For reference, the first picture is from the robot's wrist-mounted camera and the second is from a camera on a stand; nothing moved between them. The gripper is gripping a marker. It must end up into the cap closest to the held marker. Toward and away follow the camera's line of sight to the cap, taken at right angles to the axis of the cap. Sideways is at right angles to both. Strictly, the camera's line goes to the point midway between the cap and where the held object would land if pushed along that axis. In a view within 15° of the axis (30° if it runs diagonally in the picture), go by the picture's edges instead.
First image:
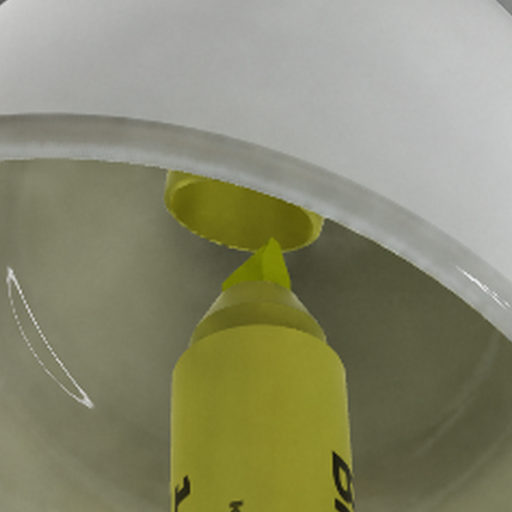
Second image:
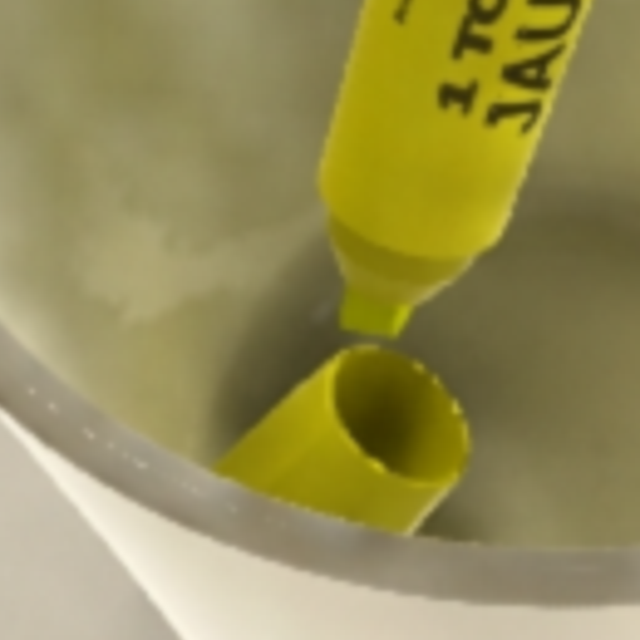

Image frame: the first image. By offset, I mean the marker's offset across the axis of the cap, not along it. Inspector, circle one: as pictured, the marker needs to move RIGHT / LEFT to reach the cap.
Left
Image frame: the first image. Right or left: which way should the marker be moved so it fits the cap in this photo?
left
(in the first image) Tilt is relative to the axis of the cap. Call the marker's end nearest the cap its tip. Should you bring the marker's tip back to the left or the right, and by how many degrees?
The right, 10.3°
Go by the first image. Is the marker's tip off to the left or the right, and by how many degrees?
The left, 10.3°
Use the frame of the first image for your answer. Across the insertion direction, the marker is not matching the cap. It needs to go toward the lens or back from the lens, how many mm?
Back from the lens, 8.3 mm.
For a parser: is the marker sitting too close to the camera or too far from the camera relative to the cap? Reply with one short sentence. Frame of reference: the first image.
It is too close to the camera.
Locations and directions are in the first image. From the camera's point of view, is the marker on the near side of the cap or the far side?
The near side.
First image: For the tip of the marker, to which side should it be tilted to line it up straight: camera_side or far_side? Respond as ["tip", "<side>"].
["tip", "camera_side"]
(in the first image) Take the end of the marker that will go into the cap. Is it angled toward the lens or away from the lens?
Away from the lens
